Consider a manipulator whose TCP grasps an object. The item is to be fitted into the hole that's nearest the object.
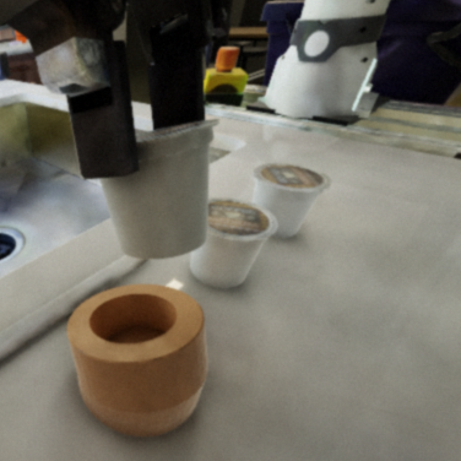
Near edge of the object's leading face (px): (167, 259)
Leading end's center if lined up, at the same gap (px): (120, 249)
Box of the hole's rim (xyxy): [89, 293, 177, 343]
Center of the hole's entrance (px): (131, 315)
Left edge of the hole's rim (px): (89, 319)
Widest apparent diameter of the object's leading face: 88 px
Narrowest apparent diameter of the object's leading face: 32 px
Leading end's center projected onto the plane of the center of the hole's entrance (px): (170, 310)
